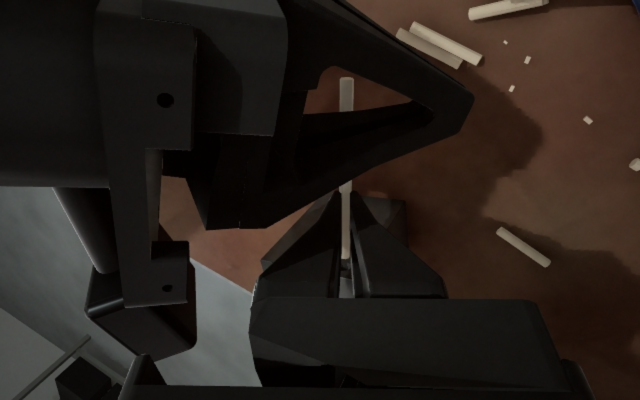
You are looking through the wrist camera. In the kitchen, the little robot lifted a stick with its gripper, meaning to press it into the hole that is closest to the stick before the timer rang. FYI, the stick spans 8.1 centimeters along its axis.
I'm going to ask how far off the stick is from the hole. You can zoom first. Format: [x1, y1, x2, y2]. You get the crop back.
[290, 190, 390, 290]
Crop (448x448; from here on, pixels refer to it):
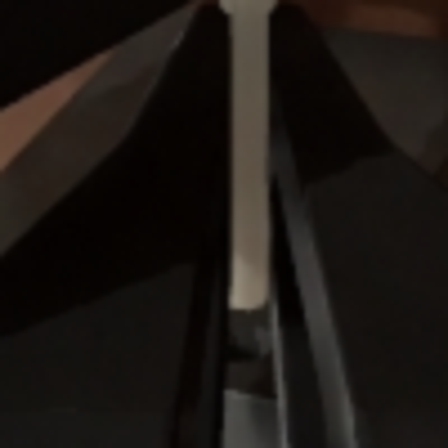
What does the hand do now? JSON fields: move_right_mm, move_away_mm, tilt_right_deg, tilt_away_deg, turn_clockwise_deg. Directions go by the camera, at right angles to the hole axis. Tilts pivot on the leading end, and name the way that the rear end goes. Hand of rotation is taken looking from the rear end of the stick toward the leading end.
{"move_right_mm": -0.9, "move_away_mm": -4.0, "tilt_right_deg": -8, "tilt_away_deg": 3, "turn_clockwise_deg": 0}
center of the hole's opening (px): (242, 343)
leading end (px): (244, 298)
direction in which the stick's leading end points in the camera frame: [0.02, 0.85, 0.53]
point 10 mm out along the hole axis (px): (228, 263)
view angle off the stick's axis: 50°
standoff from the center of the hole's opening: 3 mm
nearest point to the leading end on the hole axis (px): (238, 323)
